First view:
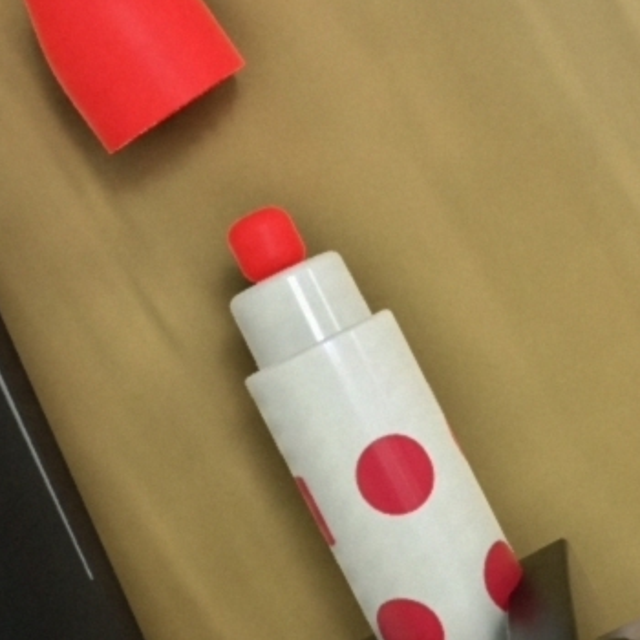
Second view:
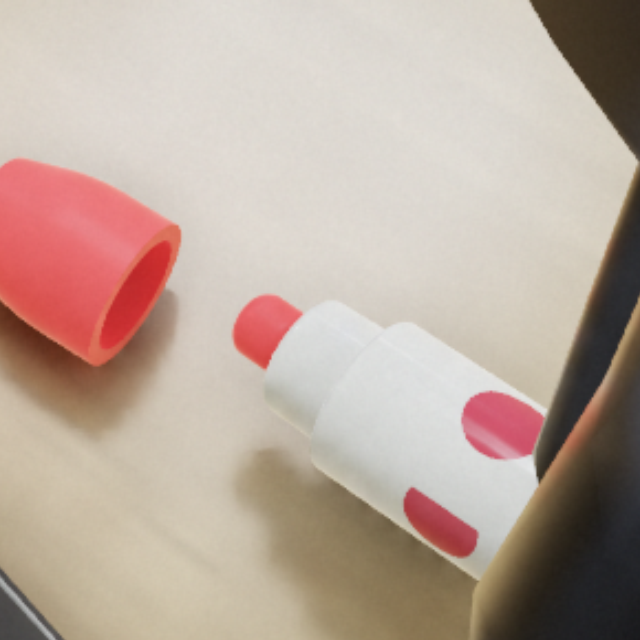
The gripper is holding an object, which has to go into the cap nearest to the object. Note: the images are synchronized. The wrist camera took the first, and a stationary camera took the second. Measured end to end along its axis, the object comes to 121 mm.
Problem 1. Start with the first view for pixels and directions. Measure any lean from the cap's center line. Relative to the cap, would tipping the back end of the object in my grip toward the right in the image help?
Yes

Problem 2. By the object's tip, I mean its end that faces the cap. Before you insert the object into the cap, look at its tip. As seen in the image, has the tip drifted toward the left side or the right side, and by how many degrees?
The right side, 8.2 degrees

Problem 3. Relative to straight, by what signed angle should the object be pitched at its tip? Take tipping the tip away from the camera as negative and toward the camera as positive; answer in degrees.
+9.7°

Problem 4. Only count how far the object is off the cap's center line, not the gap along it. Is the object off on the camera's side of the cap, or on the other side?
the camera's side

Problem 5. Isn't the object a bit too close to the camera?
Yes
